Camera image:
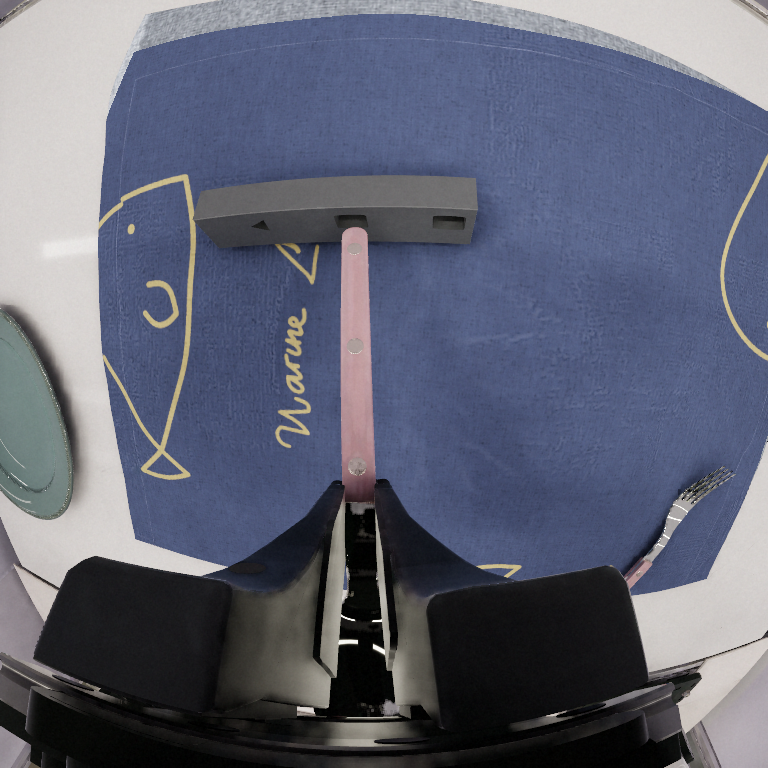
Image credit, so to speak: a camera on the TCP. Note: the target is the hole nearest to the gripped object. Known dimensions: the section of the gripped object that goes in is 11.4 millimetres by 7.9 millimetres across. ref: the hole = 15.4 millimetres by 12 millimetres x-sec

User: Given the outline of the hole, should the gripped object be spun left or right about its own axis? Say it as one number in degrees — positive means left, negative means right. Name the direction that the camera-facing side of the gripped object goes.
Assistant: 6
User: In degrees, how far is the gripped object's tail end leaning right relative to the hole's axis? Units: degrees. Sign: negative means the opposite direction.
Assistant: 4
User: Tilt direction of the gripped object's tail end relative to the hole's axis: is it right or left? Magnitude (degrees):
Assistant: 4° right
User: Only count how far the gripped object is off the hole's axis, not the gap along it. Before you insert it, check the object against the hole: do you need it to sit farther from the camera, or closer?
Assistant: Farther
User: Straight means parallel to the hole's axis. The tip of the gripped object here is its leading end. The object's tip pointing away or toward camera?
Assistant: away
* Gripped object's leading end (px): [355, 231]
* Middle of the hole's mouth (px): [351, 221]
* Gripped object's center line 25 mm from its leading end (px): [355, 276]
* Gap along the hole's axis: 9.4 mm
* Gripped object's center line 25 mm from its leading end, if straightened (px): [350, 280]
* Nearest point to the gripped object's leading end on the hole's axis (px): [349, 238]
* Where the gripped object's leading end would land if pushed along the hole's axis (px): [356, 214]
